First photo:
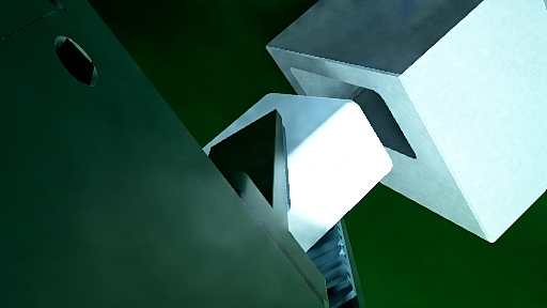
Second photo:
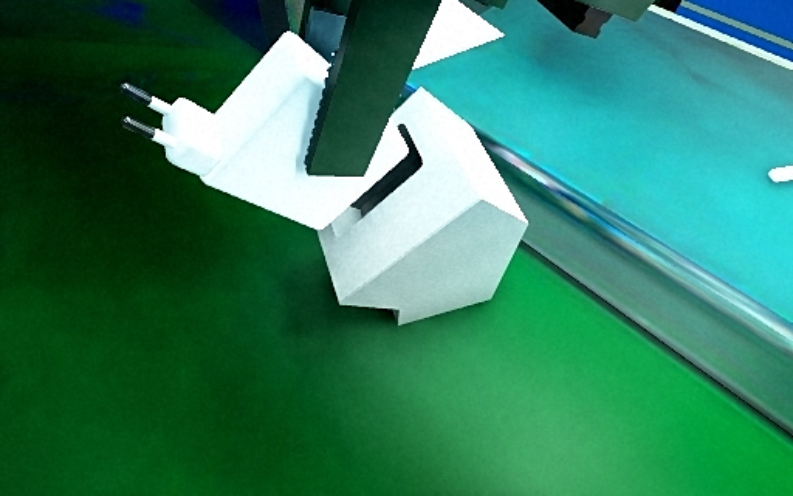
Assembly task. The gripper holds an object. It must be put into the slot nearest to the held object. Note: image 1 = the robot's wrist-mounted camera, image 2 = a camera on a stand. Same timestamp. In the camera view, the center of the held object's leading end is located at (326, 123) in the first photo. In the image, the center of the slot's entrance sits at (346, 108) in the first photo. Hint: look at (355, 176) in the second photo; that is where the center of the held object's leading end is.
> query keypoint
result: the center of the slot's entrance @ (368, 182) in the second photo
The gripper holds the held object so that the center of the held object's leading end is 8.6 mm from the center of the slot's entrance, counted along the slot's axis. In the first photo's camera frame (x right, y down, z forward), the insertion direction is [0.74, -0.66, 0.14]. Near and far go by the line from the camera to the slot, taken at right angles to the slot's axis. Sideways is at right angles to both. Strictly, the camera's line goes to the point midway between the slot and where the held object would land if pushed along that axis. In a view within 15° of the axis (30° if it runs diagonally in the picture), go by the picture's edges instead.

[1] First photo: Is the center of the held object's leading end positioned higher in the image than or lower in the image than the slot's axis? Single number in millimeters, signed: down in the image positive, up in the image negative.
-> -1
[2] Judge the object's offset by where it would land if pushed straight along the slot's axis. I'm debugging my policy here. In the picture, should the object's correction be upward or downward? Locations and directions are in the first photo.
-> Downward
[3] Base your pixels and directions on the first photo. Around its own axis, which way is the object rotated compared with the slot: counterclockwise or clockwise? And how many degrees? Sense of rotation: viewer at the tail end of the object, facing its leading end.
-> counterclockwise, 5°
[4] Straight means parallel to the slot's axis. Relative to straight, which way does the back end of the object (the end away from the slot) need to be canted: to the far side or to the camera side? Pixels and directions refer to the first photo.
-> Far side
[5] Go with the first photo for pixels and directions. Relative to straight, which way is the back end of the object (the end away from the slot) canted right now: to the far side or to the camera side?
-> Camera side
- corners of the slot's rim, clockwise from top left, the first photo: (287, 66), (379, 91), (419, 161), (323, 119)
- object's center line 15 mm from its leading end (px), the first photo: (295, 151)
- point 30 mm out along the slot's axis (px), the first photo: (281, 166)
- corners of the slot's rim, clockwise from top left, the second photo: (322, 197), (403, 120), (425, 164), (336, 240)
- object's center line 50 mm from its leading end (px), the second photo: (271, 124)
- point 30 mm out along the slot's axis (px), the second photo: (321, 162)
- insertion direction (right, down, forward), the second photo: [0.62, 0.16, 0.76]
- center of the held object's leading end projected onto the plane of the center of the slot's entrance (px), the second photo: (368, 181)
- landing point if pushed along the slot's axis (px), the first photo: (345, 106)
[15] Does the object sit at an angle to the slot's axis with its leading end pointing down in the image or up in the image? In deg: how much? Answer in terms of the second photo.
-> down, 6°
